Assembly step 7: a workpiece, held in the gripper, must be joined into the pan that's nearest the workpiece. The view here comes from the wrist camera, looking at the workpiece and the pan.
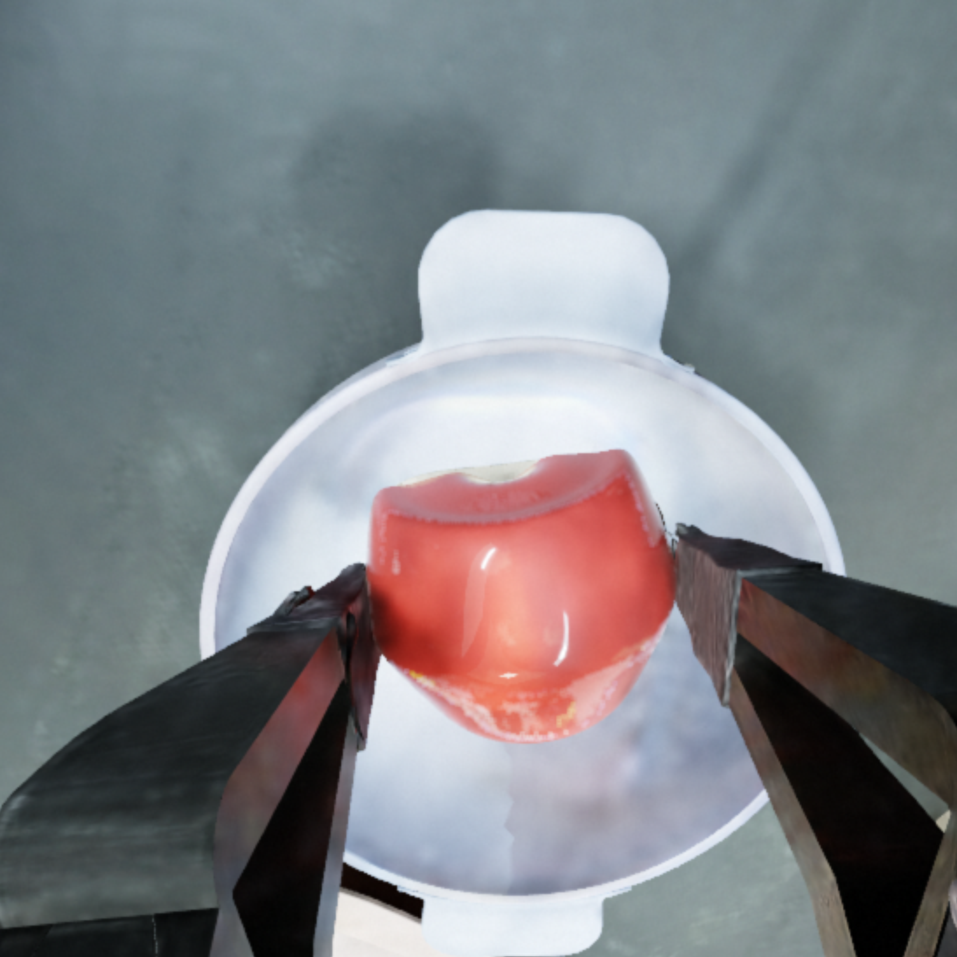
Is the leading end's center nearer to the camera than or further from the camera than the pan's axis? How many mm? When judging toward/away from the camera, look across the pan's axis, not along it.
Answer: 17.3 mm nearer

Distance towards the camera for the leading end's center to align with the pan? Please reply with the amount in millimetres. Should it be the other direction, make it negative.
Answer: -17.3

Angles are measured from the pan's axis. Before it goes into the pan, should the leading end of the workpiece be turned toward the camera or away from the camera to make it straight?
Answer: away

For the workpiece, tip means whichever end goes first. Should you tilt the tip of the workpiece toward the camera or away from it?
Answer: away

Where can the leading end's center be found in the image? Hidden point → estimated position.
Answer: (520, 585)

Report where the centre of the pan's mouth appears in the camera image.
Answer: (527, 662)

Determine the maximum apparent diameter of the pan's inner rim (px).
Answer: 622

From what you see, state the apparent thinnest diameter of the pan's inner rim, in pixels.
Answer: 540

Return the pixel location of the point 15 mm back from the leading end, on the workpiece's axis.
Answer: (528, 632)

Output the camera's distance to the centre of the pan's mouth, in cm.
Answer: 16.3 cm

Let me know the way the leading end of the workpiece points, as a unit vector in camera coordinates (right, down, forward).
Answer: [-0.06, -0.45, 0.89]

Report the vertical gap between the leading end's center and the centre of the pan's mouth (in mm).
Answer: 2.9

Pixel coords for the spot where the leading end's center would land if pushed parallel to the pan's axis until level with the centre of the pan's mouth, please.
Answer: (519, 578)

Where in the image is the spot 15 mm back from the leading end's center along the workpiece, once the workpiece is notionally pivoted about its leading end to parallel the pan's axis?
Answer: (525, 626)
